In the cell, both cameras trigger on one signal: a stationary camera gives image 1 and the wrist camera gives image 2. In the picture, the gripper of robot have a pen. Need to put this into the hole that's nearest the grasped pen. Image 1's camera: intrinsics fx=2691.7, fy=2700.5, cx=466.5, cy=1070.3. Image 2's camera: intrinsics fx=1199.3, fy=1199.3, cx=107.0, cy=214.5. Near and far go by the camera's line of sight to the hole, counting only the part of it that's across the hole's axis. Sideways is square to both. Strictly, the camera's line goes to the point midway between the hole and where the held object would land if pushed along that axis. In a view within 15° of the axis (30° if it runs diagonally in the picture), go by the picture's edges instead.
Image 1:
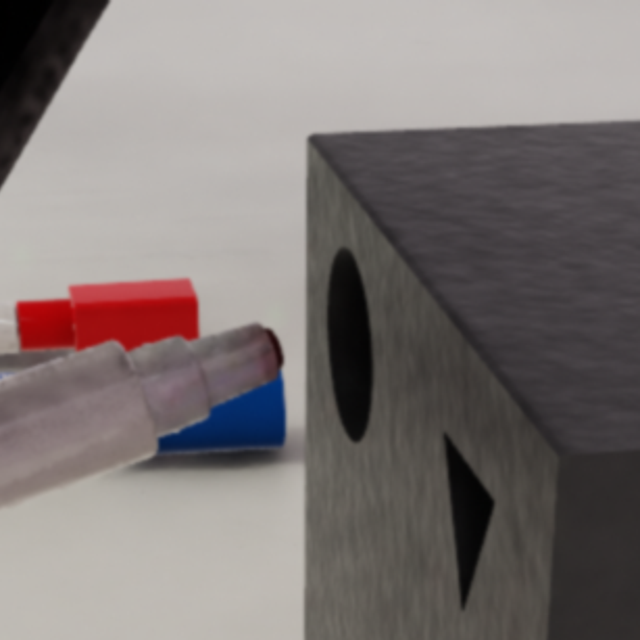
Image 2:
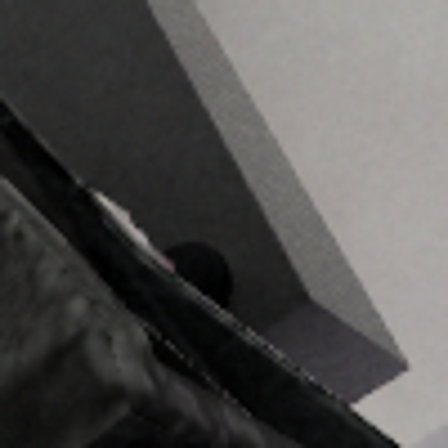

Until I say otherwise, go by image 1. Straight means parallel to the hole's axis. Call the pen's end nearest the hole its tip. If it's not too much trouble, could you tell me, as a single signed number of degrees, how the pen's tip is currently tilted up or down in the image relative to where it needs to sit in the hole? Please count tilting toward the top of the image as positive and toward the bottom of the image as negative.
+15°
